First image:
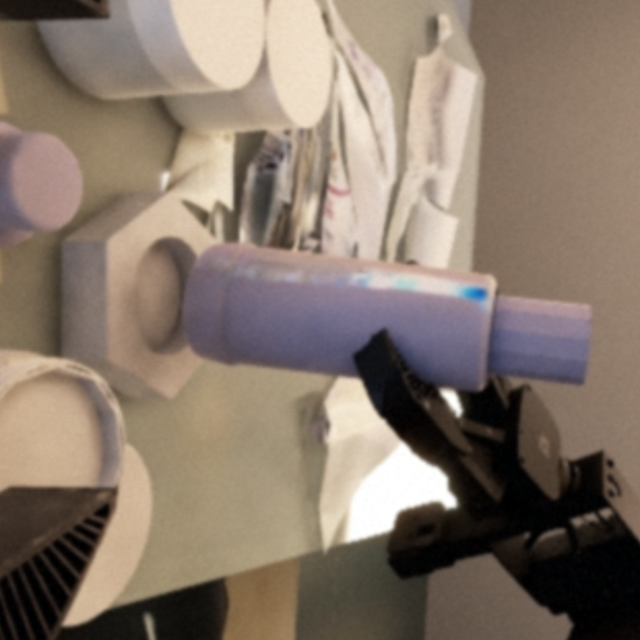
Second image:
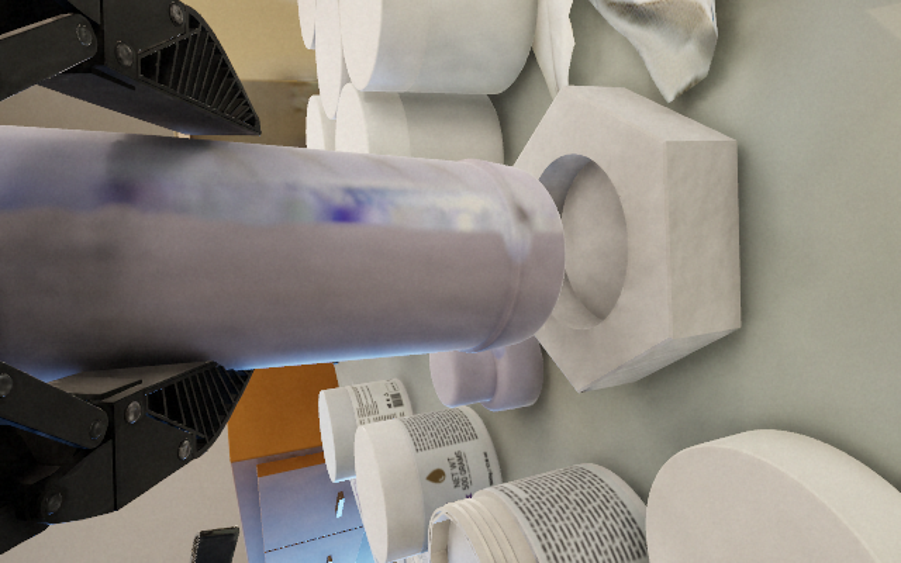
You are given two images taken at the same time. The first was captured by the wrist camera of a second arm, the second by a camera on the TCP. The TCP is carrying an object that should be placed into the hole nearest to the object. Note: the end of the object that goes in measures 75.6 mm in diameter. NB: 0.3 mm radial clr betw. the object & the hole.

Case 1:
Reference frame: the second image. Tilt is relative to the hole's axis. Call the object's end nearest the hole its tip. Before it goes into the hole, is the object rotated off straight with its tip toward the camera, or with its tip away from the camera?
It's rotated with its tip away from the camera.
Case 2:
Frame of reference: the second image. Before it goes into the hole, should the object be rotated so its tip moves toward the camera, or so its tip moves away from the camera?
It should be rotated so its tip moves toward the camera.
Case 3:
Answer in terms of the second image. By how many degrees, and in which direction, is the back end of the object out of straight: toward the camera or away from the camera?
9°, toward the camera
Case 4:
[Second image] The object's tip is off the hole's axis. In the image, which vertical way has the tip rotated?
Down
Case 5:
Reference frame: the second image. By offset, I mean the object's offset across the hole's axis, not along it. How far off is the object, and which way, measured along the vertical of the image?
3.5 mm toward the bottom
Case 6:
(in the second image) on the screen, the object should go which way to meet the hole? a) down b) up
b
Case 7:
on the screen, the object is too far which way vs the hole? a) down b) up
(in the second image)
a
